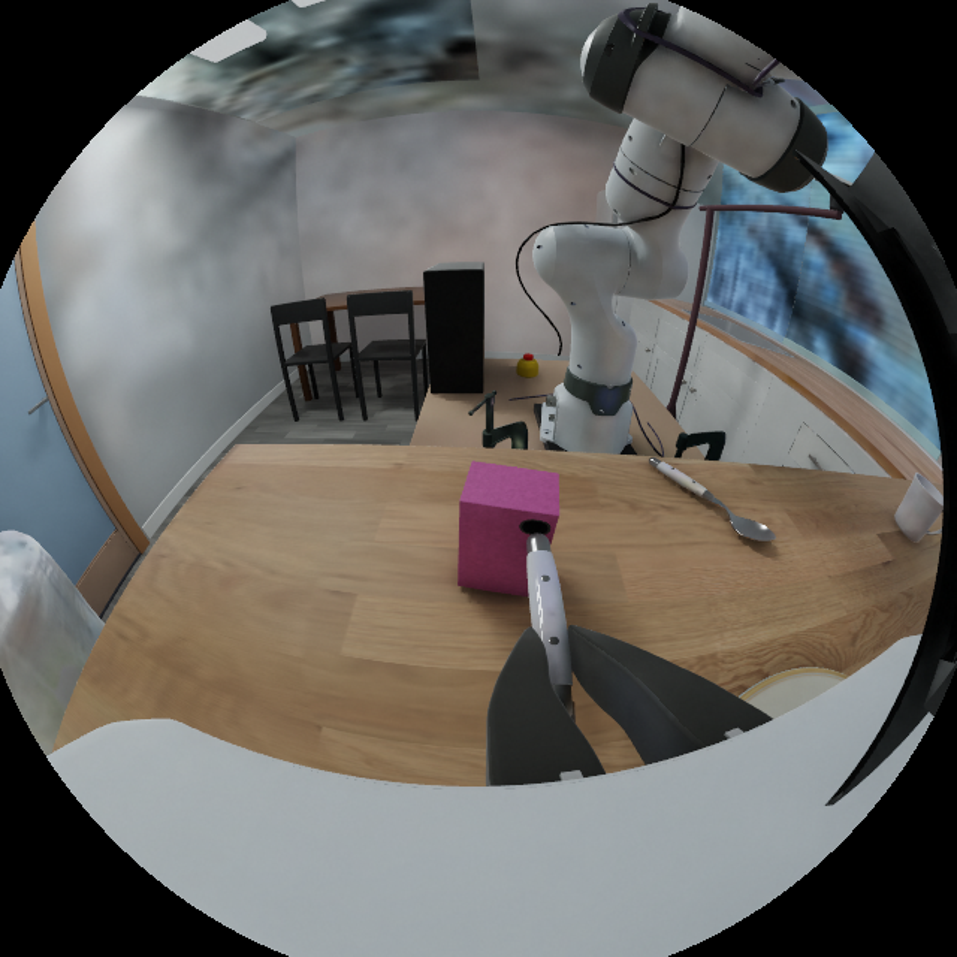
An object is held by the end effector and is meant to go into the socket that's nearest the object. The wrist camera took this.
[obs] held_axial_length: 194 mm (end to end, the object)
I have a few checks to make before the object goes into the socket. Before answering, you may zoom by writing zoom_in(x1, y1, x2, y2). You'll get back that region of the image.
zoom_in(460, 470, 620, 630)
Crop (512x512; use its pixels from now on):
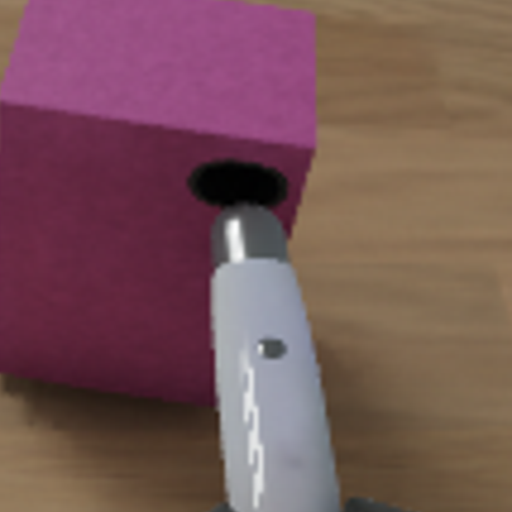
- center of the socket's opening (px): [238, 186]
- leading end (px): [243, 209]
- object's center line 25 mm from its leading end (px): [260, 325]
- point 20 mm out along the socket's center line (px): [232, 271]
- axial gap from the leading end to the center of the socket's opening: 0.0103 m
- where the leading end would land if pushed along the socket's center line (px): [245, 166]

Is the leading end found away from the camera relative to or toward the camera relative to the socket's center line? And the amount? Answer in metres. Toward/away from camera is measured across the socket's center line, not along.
0.0050 m toward

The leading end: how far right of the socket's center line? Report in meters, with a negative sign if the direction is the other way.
0.0011

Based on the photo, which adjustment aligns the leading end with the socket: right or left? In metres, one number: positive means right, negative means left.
-0.0011

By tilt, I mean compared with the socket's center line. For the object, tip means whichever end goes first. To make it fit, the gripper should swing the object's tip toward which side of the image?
Right
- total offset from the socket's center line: 0.0051 m
